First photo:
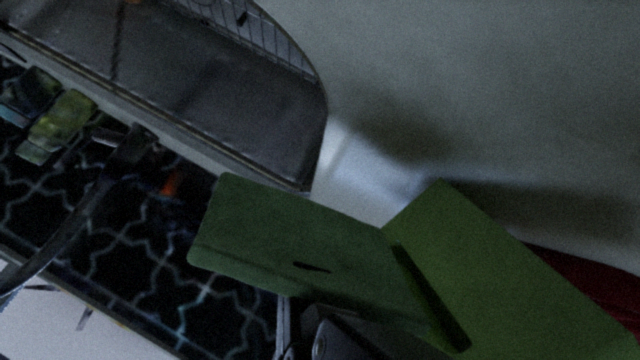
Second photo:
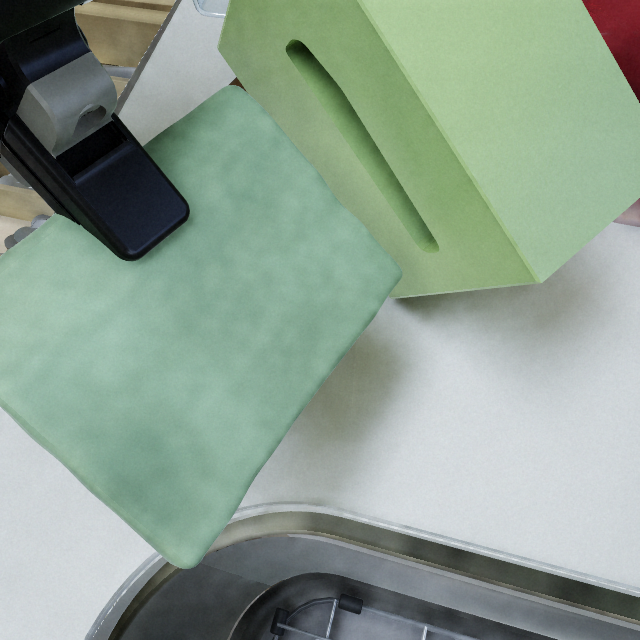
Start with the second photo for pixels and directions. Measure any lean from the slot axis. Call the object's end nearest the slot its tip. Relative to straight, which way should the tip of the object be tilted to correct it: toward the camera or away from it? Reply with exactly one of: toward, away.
toward
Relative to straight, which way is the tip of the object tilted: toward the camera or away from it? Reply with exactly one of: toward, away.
away
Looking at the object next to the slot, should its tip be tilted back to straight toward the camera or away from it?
Its tip should be tilted back toward the camera.
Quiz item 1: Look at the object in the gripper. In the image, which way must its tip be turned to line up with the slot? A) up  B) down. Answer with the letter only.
B
